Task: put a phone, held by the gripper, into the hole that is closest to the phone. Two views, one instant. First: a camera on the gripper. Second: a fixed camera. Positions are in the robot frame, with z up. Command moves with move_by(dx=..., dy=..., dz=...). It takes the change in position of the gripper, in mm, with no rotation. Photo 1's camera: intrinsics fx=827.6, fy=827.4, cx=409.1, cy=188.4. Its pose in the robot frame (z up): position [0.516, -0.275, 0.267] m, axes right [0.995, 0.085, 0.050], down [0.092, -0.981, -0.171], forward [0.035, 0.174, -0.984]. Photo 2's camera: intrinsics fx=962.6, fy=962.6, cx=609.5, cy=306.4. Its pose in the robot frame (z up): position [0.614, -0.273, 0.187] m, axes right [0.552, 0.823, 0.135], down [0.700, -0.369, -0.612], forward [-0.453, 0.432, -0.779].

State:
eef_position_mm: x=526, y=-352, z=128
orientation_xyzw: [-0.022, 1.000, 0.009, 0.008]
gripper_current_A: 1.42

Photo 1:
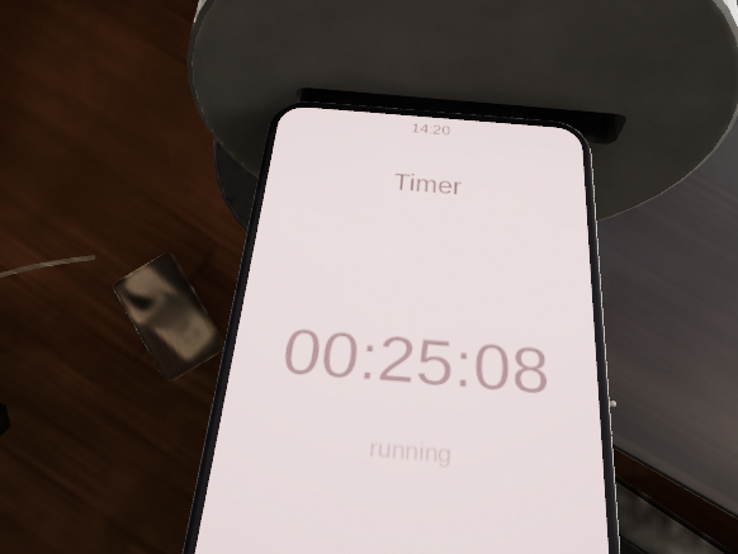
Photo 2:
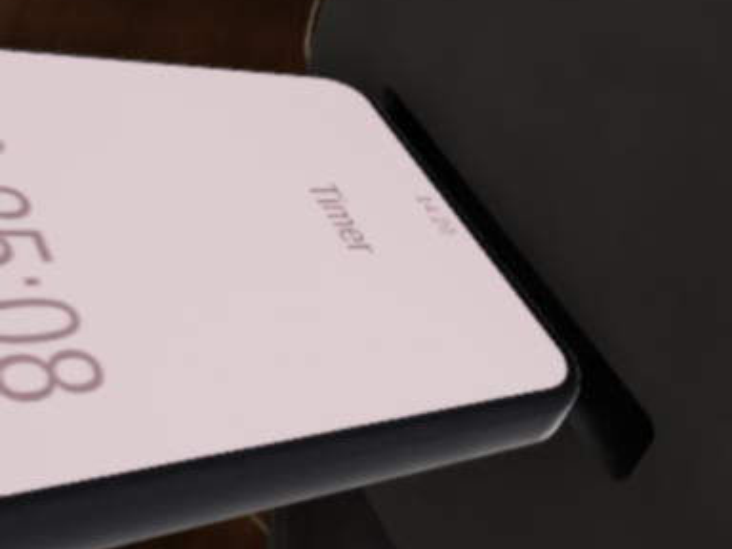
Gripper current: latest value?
1.42 A
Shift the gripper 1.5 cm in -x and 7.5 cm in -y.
move_by(dx=-15, dy=-75, dz=0)
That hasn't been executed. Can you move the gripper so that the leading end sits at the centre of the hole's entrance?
move_by(dx=7, dy=2, dz=0)
